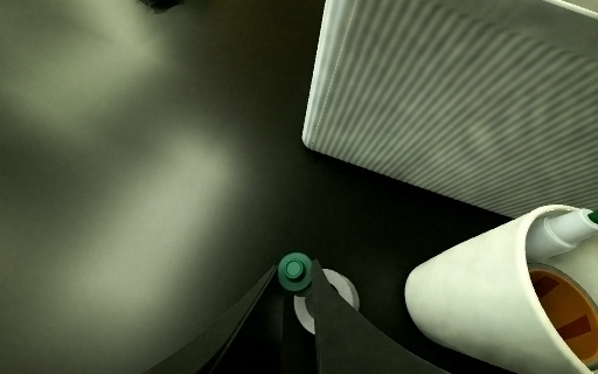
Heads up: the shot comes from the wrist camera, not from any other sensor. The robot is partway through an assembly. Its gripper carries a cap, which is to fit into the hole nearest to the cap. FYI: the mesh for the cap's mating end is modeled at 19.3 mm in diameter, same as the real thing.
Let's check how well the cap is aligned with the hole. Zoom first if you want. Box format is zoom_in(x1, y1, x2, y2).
zoom_in(250, 220, 380, 350)
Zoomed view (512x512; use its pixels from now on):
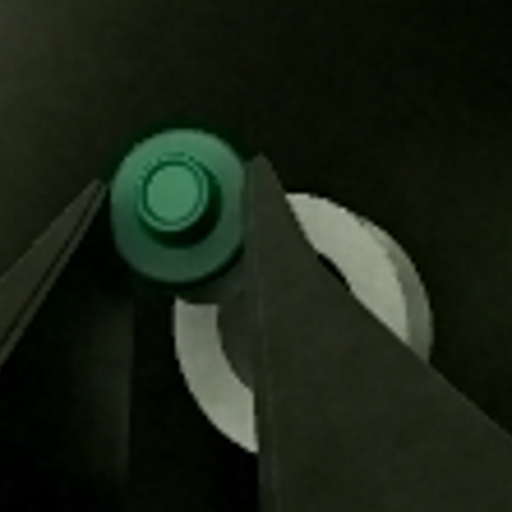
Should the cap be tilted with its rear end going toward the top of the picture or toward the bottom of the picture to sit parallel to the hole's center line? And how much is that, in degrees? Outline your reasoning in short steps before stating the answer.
Leading end at (205, 243)
20 mm back along its center line: (182, 208)
If it were straight, that would be at (155, 233)
The difference has a component of 26.7 px toward the top of the picture
At about 8.27 px/mm, that's 26.7 / 8.27 = 3.2 mm
Its rear end leans asin(3.2 / 20) = 9° that way, so its leading end points toward the bottom of the picture
=> down, 9°
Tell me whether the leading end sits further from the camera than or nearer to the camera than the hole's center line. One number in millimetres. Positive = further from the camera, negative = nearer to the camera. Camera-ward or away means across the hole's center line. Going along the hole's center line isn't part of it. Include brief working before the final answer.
Leading end at (205, 243), hole at (286, 320)
Gap along the axis ≈ 10.5 mm
Pushed straight in, it lands at (227, 247)
Its miss has a component of 64.2 px further from the camera
Scale that way ≈ 6.33 px/mm
Offset = 64.2 / 6.33 = 10.1 mm
=> 10.1
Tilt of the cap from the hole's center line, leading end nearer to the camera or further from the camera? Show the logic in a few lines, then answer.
Leading end at (205, 243)
20 mm back along its center line: (182, 208)
If it were straight, that would be at (155, 233)
The difference has a component of 22.8 px nearer to the camera
At about 7.23 px/mm, that's 22.8 / 7.23 = 3.2 mm
Its rear end leans asin(3.2 / 20) = 9° that way, so its leading end points further from the camera
=> further
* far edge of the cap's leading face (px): (149, 236)
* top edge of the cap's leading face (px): (212, 184)
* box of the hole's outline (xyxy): [217, 242, 359, 404]
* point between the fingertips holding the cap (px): (179, 190)
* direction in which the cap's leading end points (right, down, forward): [0.16, 0.55, 0.82]
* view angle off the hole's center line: 14°
